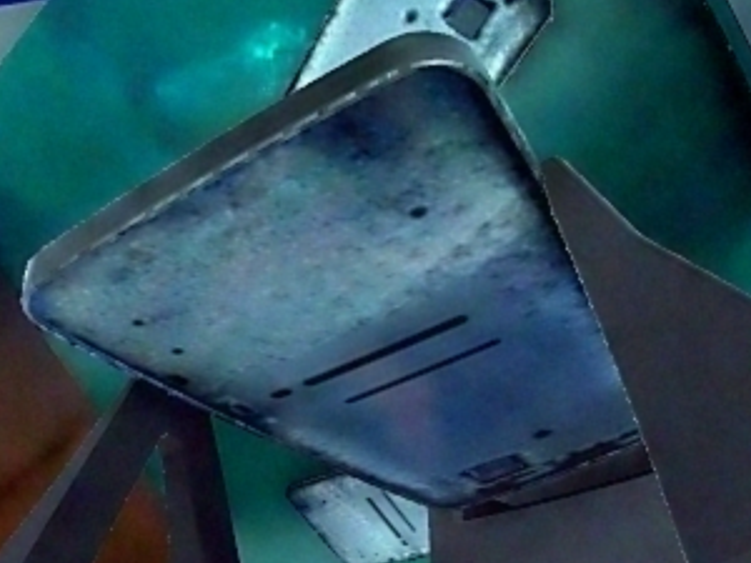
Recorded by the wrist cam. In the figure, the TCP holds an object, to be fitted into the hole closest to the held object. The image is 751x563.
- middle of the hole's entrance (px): (570, 476)
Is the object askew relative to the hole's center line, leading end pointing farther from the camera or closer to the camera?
farther
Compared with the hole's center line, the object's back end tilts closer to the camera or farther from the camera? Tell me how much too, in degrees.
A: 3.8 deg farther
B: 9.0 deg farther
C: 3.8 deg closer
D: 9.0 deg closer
D
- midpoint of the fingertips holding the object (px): (345, 288)
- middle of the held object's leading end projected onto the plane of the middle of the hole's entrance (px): (565, 472)
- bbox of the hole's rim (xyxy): [460, 421, 696, 521]
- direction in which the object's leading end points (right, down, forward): [0.46, 0.48, 0.75]
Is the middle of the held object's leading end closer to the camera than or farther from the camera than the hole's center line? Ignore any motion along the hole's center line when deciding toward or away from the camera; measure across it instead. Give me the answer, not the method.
farther
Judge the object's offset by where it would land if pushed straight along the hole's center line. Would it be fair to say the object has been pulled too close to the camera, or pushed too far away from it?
pushed
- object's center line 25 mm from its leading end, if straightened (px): (516, 446)
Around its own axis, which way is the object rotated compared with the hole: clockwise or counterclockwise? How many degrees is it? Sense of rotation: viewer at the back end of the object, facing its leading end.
7.9 deg counterclockwise
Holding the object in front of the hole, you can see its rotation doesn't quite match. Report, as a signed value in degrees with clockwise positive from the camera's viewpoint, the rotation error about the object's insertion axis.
-7.9 degrees
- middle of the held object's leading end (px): (554, 466)
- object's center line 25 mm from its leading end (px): (530, 447)
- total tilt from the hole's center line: 9.6 deg
